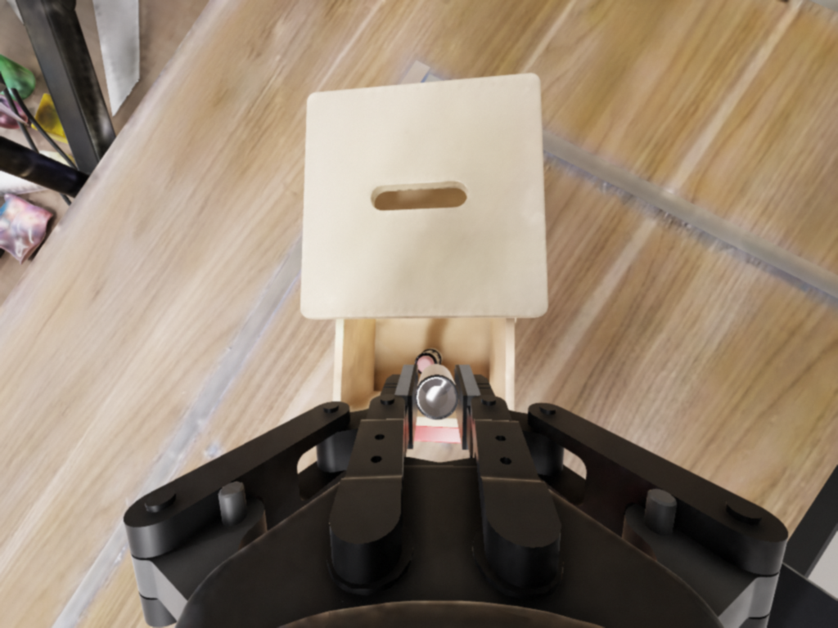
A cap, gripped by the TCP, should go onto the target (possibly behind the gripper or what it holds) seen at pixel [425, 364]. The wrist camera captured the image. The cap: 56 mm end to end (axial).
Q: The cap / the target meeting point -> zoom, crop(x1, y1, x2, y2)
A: crop(400, 310, 500, 410)
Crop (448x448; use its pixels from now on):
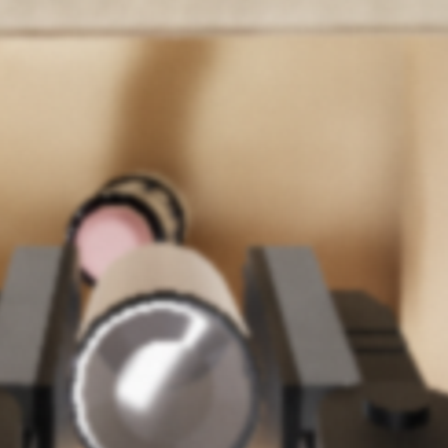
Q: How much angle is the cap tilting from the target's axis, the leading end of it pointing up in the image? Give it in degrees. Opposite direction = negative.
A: 0
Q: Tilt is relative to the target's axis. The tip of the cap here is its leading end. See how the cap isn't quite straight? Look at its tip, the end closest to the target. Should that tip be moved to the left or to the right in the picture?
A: Right
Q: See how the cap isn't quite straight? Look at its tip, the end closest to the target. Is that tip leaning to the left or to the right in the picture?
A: Left
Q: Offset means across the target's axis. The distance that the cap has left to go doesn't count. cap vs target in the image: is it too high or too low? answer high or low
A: low
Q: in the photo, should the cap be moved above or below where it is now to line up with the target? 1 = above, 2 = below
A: 1
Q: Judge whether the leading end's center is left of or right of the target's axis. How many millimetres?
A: Right, 9.3 mm
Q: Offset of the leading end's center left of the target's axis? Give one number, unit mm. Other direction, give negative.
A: -9.3
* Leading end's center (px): [160, 316]
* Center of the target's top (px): [111, 246]
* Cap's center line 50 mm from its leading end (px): [164, 382]
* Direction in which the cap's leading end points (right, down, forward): [0.05, 0.08, 1.00]
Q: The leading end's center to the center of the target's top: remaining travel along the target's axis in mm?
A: Hard to tell when looking along the axis: about 22 to 45 mm. A look from the side would settle it.
